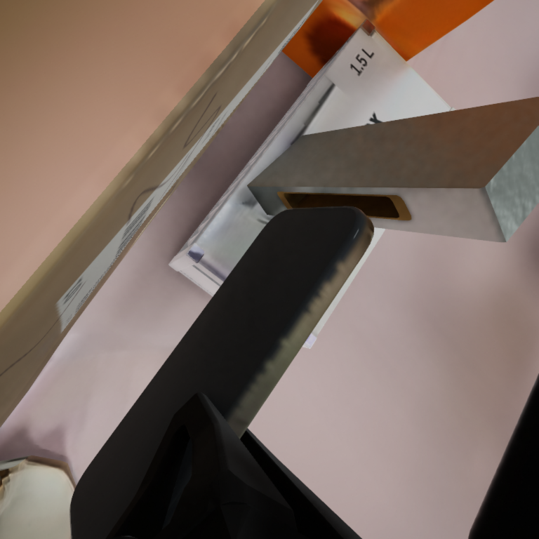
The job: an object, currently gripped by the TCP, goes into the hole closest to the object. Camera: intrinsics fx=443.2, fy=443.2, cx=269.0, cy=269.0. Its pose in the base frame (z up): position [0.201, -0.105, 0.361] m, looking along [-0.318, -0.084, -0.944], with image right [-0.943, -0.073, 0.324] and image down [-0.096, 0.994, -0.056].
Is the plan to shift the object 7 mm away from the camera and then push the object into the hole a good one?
No. Tilt the object's tail end 9 degrees up in the image and 5 degrees toward the camera, pivoting on its leading end. Twist it 6 degrees clockwise, as seen from its tail end. Then make that move, and push it straight in.
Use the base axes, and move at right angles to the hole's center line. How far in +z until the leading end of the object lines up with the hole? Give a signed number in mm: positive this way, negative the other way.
-7
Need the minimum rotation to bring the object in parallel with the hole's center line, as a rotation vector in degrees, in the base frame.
[2, -2, -10]
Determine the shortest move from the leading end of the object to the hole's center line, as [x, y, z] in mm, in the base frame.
[-1.0, 0.9, -6.6]
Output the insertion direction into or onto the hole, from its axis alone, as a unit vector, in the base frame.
[-0.66, -0.75, 0.00]
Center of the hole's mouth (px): [332, 204]
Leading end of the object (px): [324, 212]
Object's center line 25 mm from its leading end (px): [292, 257]
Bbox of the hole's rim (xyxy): [282, 193, 401, 218]
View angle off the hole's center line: 62 degrees
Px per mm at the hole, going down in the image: 2.2
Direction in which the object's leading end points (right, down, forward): [0.57, -0.80, 0.19]
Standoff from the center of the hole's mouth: 10 mm
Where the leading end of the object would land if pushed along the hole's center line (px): [337, 198]
